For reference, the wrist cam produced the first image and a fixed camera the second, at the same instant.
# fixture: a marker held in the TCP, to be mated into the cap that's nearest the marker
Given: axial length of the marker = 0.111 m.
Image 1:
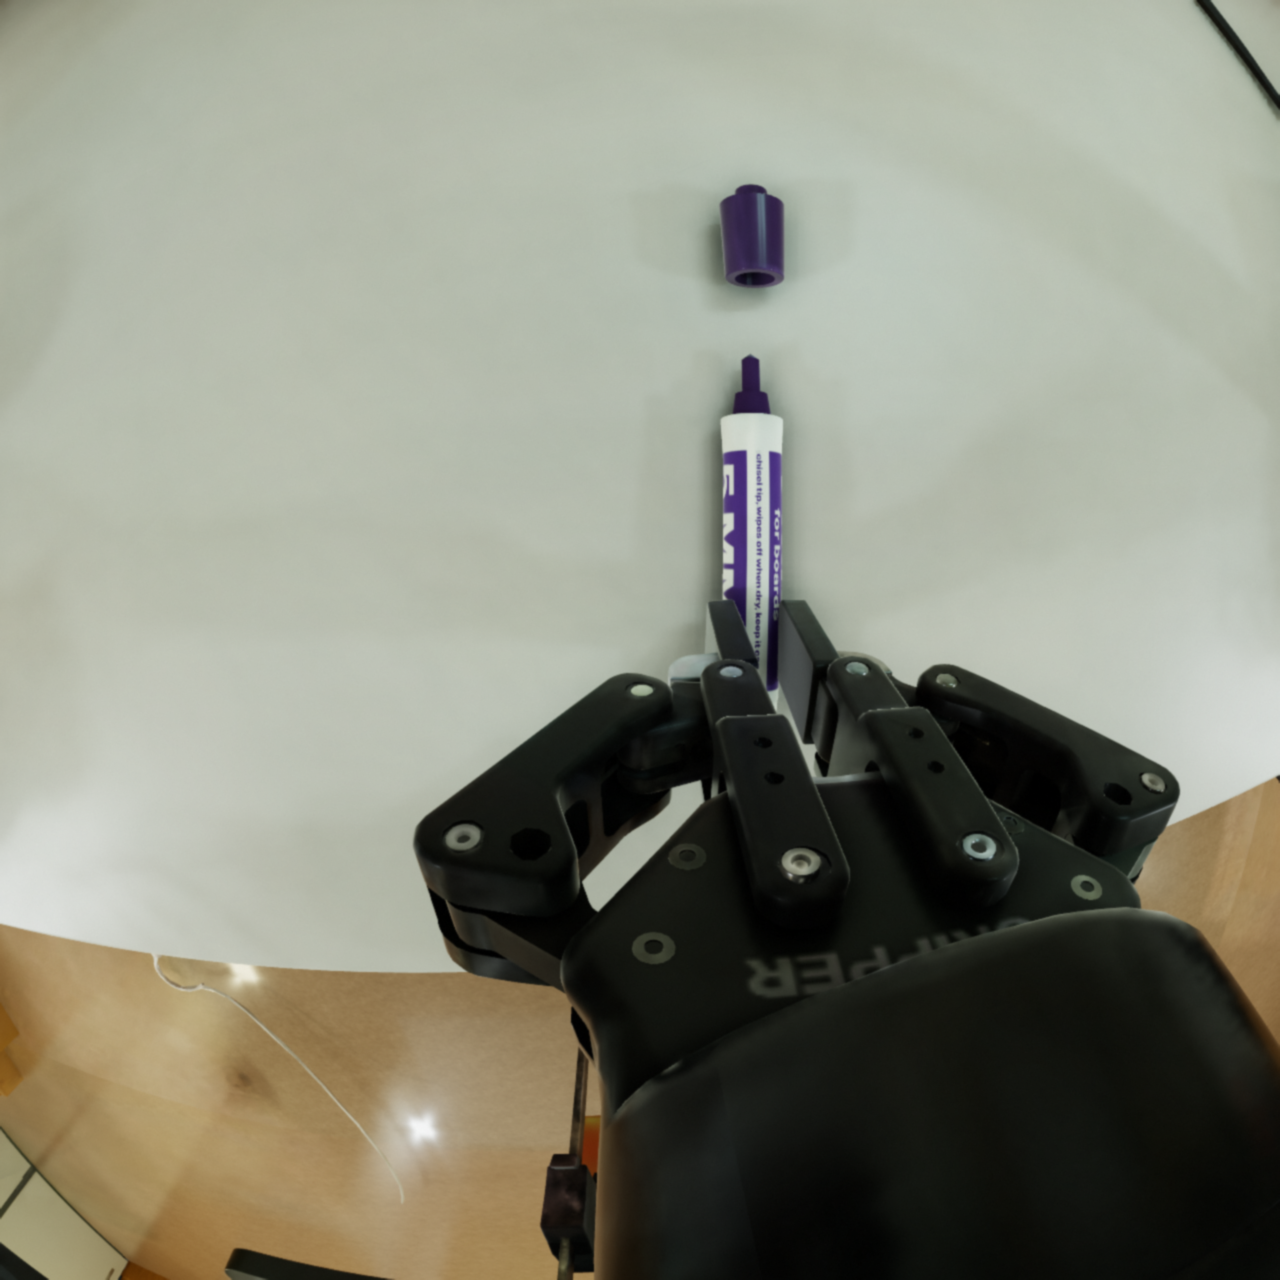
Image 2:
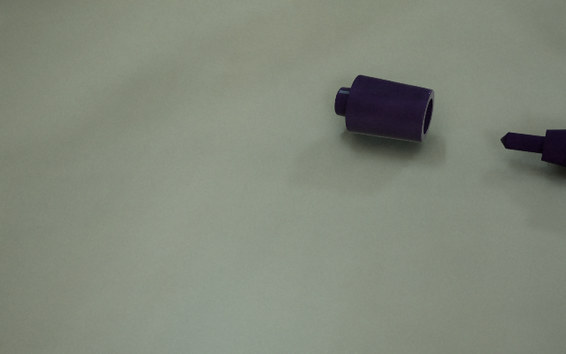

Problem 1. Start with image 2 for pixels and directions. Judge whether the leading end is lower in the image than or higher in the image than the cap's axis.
lower

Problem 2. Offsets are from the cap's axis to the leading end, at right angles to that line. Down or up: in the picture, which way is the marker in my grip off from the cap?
down

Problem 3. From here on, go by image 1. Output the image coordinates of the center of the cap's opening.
[754, 279]

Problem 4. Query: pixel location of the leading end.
[750, 353]

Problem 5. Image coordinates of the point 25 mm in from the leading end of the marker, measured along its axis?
[752, 440]

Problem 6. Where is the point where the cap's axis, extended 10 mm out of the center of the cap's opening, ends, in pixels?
[755, 311]

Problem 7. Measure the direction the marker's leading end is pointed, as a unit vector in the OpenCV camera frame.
[0.00, -0.99, -0.14]

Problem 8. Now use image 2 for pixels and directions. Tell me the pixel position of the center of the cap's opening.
[428, 116]

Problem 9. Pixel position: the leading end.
[499, 139]

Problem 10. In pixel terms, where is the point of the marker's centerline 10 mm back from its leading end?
[536, 144]

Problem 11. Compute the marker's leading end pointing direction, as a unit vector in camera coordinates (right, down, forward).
[-0.90, -0.16, 0.40]

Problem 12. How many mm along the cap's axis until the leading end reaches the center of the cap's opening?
21.9 mm

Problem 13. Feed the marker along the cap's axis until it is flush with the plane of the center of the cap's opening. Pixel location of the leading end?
[426, 126]

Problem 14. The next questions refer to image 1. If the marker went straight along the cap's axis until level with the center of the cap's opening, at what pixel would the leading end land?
[748, 281]
